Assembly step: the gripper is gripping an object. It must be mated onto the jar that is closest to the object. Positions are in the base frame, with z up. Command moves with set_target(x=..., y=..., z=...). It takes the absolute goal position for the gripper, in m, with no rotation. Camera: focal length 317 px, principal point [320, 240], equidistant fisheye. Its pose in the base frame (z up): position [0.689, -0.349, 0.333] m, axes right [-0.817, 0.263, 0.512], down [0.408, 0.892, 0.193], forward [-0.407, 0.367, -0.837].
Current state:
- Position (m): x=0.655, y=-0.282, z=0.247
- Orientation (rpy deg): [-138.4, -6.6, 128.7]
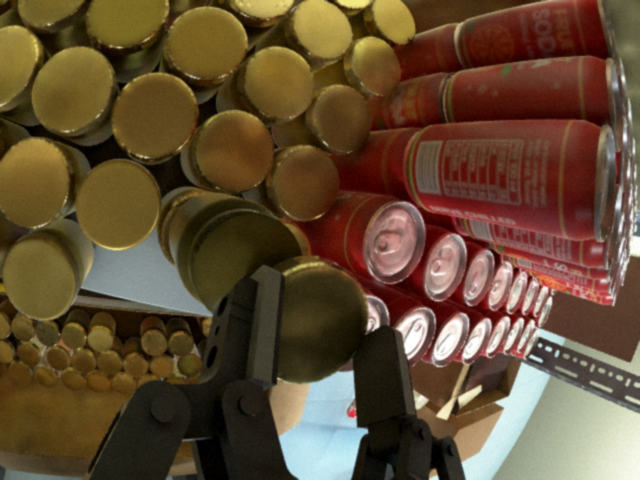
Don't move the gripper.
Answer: set_target(x=0.655, y=-0.282, z=0.247)
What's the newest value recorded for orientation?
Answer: [-138.4, -6.6, 128.7]
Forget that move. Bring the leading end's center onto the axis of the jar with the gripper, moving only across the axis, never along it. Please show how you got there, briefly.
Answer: Now at x=0.655, y=-0.282, z=0.247
Move by x=0.010, y=-0.025, z=0.000
x: 0.655 + 0.010 = 0.665
y: -0.282 - 0.025 = -0.307
z: 0.247 + 0.000 = 0.247
=> set_target(x=0.665, y=-0.307, z=0.247)
